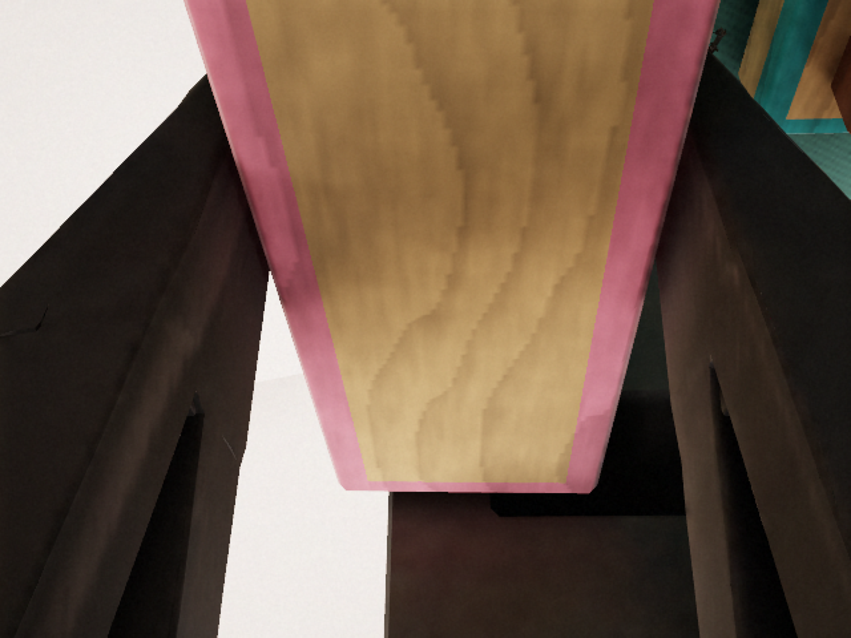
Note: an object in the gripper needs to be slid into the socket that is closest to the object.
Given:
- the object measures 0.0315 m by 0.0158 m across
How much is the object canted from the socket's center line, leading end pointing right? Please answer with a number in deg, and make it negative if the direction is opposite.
0
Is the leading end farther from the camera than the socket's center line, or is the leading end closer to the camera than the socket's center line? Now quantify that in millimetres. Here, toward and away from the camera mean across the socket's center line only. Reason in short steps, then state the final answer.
Leading end at x=467, y=436, socket at x=619, y=450
Gap along the axis ≈ 4.7 mm
Pushed straight in, it lands at x=467, y=454
Its miss has a component of 26.7 px closer to the camera
Scale that way ≈ 6.78 px/mm
Offset = 26.7 / 6.78 = 3.9 mm
Final answer: Closer, 3.9 mm
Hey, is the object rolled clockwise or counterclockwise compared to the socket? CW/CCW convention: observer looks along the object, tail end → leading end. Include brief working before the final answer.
Across its leading end, its midline runs from x=343, y=435 to x=592, y=437
Matched to the socket, that would run from x=343, y=438 to x=592, y=434
So it's rolled about 2° clockwise
Final answer: Clockwise
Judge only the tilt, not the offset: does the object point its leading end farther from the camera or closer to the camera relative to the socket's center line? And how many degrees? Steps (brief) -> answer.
Leading end at x=467, y=436
50 mm back along its center line: x=458, y=172
If it were straight, that would be at x=467, y=144
The difference has a component of 27.8 px closer to the camera
At about 8.58 px/mm, that's 27.8 / 8.58 = 3.2 mm
Its tail end leans asin(3.2 / 50) = 4° that way, so its leading end points farther from the camera
Final answer: Farther, 4 deg
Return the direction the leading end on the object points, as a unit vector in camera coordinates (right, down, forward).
[0.05, 0.54, 0.84]
